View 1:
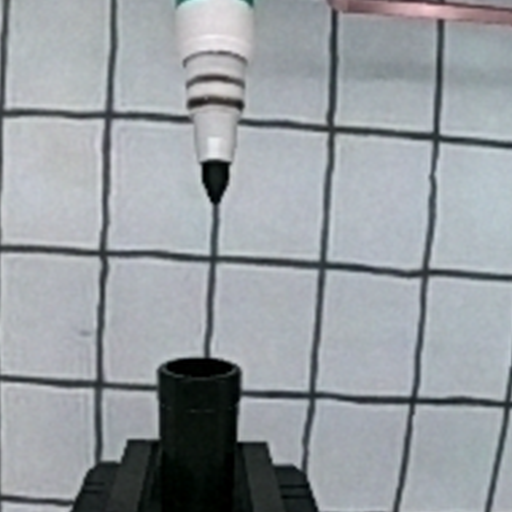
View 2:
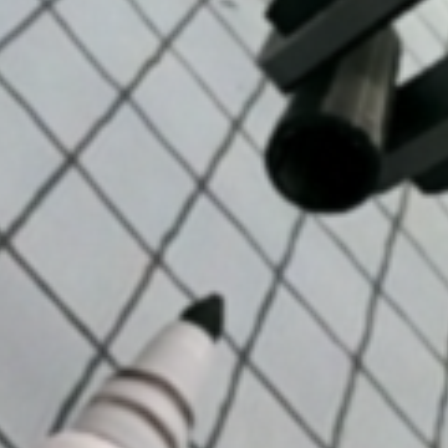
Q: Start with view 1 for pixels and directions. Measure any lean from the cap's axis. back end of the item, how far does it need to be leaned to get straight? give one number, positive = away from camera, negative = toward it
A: -16°
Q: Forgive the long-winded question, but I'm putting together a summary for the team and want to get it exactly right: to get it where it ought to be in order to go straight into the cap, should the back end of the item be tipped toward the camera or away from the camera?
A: Toward
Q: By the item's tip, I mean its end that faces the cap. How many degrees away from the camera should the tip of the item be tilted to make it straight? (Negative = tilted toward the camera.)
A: 16°
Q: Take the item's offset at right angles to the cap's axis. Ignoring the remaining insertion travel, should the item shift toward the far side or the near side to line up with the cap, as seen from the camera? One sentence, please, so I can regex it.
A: It should shift toward the near side.
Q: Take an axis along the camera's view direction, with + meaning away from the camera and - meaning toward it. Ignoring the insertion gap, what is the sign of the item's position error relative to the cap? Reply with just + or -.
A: +
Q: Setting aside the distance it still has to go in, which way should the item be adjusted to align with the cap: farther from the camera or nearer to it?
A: Nearer
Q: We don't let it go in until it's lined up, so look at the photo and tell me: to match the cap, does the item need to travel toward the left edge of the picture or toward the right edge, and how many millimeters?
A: Toward the left edge, 2.7 mm
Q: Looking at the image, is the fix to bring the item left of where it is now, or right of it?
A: The fix is to bring it left.
